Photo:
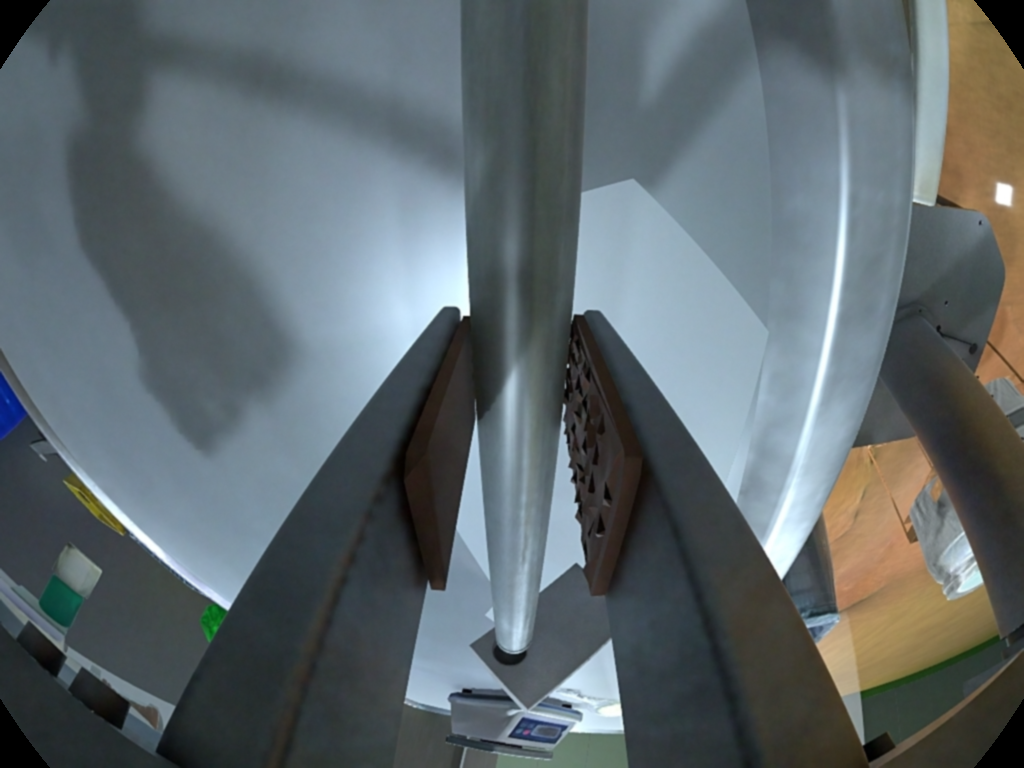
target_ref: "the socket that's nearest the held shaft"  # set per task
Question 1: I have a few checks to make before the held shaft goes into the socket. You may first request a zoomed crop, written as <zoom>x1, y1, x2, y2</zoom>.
<zoom>470, 580, 570, 680</zoom>
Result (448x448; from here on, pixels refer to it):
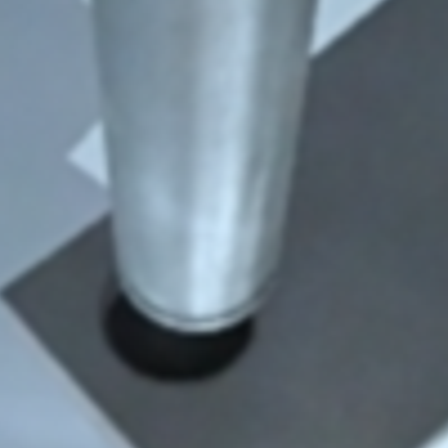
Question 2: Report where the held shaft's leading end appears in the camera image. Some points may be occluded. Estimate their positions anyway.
[197, 259]
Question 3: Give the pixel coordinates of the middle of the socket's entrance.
[177, 310]
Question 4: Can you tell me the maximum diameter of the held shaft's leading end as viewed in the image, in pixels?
161
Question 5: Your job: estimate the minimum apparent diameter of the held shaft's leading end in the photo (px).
143
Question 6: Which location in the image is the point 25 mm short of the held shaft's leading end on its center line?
[198, 196]
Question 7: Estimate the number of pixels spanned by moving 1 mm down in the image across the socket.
6.6
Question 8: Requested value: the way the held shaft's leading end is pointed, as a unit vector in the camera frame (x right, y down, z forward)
[0.00, 0.79, 0.61]
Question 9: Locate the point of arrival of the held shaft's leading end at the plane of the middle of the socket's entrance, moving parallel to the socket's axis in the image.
[194, 323]
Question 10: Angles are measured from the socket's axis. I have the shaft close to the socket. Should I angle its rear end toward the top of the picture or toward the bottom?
Bottom
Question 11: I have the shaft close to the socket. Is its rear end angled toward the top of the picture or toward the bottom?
Top
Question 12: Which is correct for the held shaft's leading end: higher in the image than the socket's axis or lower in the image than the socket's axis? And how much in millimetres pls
1.9 mm lower
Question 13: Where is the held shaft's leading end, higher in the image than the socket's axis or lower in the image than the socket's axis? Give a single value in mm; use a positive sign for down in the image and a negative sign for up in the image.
1.9
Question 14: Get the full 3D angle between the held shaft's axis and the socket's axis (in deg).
1.5
